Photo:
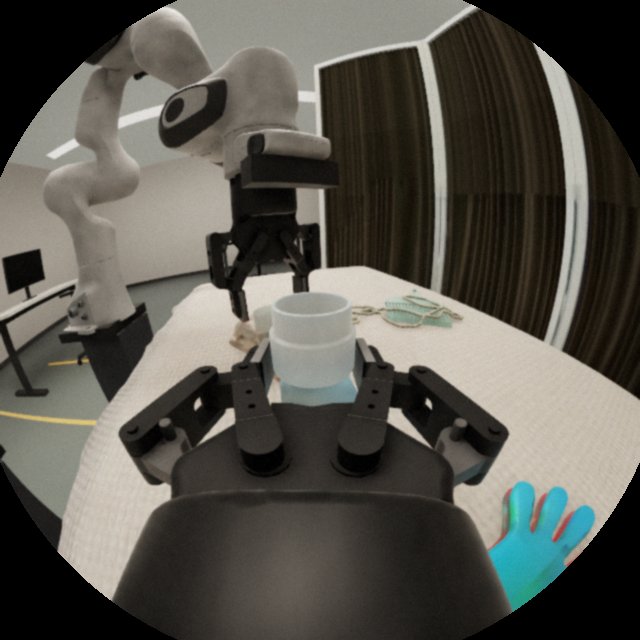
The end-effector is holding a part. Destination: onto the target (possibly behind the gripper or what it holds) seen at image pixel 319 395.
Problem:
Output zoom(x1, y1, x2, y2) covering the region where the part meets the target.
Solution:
zoom(220, 260, 440, 480)
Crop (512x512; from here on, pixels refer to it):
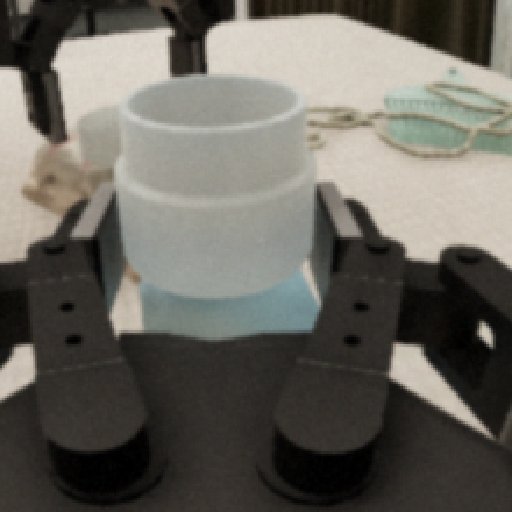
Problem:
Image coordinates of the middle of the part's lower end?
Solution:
[218, 244]
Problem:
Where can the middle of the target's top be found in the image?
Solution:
[232, 315]
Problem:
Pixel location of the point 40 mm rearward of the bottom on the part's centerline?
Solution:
[212, 101]
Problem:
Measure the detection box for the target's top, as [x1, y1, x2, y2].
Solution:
[139, 256, 345, 388]
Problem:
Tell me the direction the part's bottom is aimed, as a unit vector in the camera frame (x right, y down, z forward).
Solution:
[0.02, 0.93, 0.36]
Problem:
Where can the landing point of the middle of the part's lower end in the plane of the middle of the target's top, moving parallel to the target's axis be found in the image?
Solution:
[222, 308]
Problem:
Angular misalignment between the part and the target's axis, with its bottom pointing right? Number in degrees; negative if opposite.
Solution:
-1
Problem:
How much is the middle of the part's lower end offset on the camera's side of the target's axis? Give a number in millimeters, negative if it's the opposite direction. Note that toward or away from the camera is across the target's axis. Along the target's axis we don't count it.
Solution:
-3.2
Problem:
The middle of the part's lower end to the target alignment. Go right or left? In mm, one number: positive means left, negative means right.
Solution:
-2.6
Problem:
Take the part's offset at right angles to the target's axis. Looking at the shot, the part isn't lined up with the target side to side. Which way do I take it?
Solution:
Right
